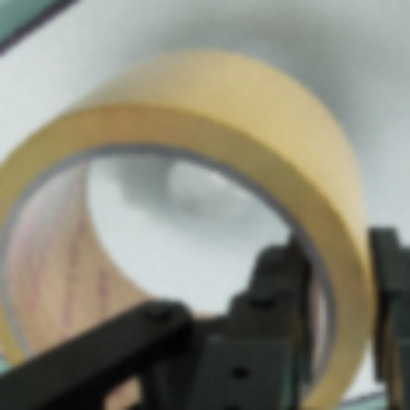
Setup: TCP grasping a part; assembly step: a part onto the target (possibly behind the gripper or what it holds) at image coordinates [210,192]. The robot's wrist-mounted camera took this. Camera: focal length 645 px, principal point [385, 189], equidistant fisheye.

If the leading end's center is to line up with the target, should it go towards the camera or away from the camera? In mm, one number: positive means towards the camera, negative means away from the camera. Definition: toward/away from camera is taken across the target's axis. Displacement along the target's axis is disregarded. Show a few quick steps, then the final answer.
Leading end at [205, 208], target at [210, 192]
Gap along the axis ≈ 14.4 mm
Pushed straight on, it lands at [211, 177]
Its miss has a component of 15.0 px towards the camera
Scale that way ≈ 2.43 px/mm
Offset = 15.0 / 2.43 = 6.2 mm
Final answer: -6.2
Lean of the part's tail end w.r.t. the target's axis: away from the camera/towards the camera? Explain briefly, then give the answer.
If it were straight, the part would be seen about 42° from end-on
It's seen about 28° from end-on
Its tail end leans 42 - 28 = 14° towards the camera, so its leading end points away from the camera
Final answer: towards
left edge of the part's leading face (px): [59, 166]
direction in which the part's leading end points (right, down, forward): [-0.06, -0.39, 0.92]
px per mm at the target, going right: 3.1
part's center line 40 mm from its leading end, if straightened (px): [183, 312]
